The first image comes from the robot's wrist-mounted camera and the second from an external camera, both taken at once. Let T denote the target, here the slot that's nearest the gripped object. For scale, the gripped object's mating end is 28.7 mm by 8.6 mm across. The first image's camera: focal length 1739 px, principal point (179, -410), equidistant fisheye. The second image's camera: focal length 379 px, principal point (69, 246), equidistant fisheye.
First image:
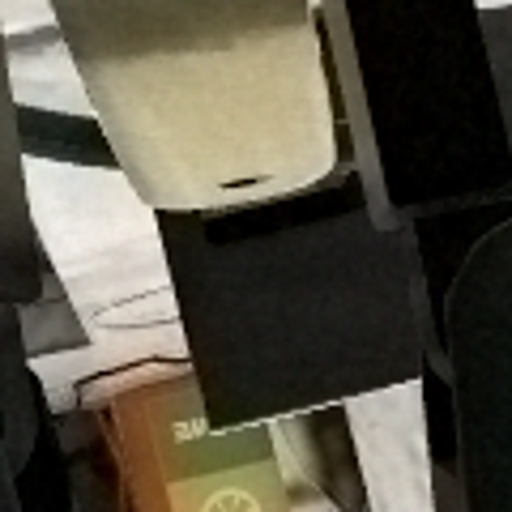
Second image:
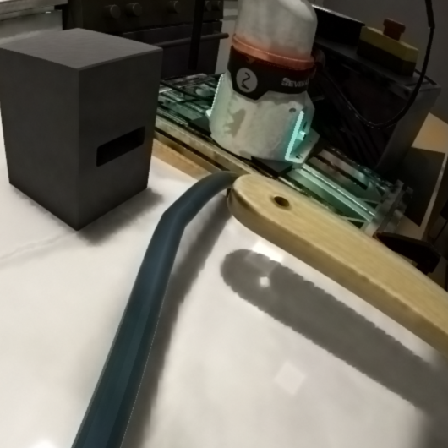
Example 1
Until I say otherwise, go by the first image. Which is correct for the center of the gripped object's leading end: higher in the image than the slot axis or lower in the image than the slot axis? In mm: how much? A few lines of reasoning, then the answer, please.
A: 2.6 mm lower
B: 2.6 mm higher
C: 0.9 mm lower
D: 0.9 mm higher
Leading end at (239, 177), slot at (282, 203)
Gap along the axis ≈ 46.4 mm
Pushed straight in, it lands at (233, 217)
Its miss has a component of 14.1 px toward the bottom of the picture
Scale that way ≈ 5.43 px/mm
Offset = 14.1 / 5.43 = 2.6 mm
=> A
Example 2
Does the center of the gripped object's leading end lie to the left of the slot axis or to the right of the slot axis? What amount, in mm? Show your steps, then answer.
Leading end at (239, 177), slot at (282, 203)
Gap along the axis ≈ 46.4 mm
Pushed straight in, it lands at (233, 217)
Its miss has a component of 50.0 px left
Scale that way ≈ 5.6 px/mm
Offset = 50.0 / 5.6 = 8.9 mm
=> left, 8.9 mm
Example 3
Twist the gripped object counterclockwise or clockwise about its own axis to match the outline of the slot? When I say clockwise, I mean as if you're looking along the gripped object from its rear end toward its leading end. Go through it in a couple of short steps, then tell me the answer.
Across its leading end, its midline runs from (193, 186) to (284, 168)
Matched to the slot, that would run from (194, 188) to (283, 165)
So it's rolled about 3° clockwise
=> counterclockwise
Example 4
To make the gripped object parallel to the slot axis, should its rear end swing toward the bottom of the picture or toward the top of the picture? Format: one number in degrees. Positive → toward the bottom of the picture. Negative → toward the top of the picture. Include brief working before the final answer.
Leading end at (239, 177)
50 mm back along its center line: (218, 109)
If it were straight, that would be at (248, 115)
The difference has a component of 6.3 px toward the top of the picture
At about 7.69 px/mm, that's 6.3 / 7.69 = 0.8 mm
Its rear end leans asin(0.8 / 50) = 1° that way, so its leading end points toward the bottom of the picture
=> +1
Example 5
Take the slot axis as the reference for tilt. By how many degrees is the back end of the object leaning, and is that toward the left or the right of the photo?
4°, toward the left.
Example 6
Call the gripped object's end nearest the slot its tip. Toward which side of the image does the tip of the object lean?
Right
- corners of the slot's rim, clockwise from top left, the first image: (196, 197), (355, 158), (368, 207), (209, 247)
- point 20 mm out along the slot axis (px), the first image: (288, 186)
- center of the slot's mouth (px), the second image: (122, 145)
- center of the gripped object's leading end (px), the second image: (233, 186)
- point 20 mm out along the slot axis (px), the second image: (161, 165)
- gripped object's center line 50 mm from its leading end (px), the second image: (351, 256)
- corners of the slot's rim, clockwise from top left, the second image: (96, 147), (145, 125), (143, 144), (96, 168)
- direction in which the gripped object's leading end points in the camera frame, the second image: [-0.72, -0.50, 0.48]
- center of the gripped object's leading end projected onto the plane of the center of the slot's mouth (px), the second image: (136, 137)
